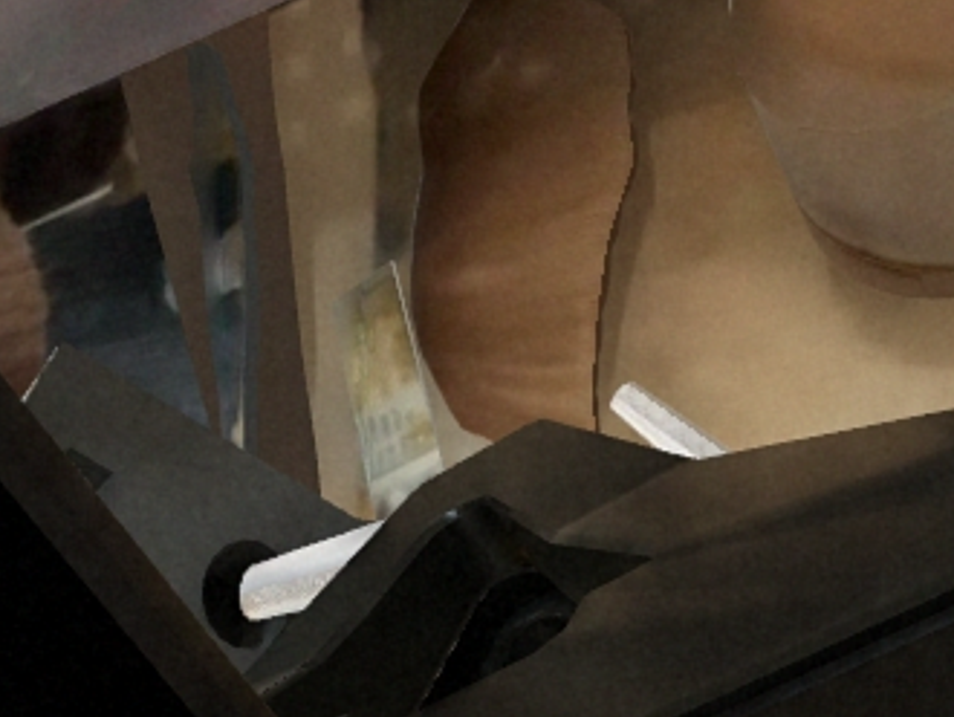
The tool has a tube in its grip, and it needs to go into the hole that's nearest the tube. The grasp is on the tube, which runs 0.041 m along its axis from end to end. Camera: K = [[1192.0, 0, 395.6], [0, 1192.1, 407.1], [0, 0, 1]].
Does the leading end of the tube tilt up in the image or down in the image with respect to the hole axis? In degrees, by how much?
up, 3°
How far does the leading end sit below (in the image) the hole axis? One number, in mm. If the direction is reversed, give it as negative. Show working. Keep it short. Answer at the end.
Leading end at (256, 591), hole at (247, 593)
Gap along the axis ≈ 1.4 mm
Pushed straight in, it lands at (250, 595)
Its miss has a component of 2.0 px down in the image
Scale that way ≈ 8.82 px/mm
Offset = 2.0 / 8.82 = 0.2 mm
=> 0.2
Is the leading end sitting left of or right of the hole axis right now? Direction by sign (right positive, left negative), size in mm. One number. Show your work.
Leading end at (256, 591), hole at (247, 593)
Gap along the axis ≈ 1.4 mm
Pushed straight in, it lands at (250, 595)
Its miss has a component of 2.8 px right
Scale that way ≈ 8.56 px/mm
Offset = 2.8 / 8.56 = 0.3 mm
=> 0.3
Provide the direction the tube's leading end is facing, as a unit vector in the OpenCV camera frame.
[-0.72, 0.28, 0.64]
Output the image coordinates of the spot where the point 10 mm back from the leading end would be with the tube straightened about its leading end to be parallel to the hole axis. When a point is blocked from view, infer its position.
(298, 563)
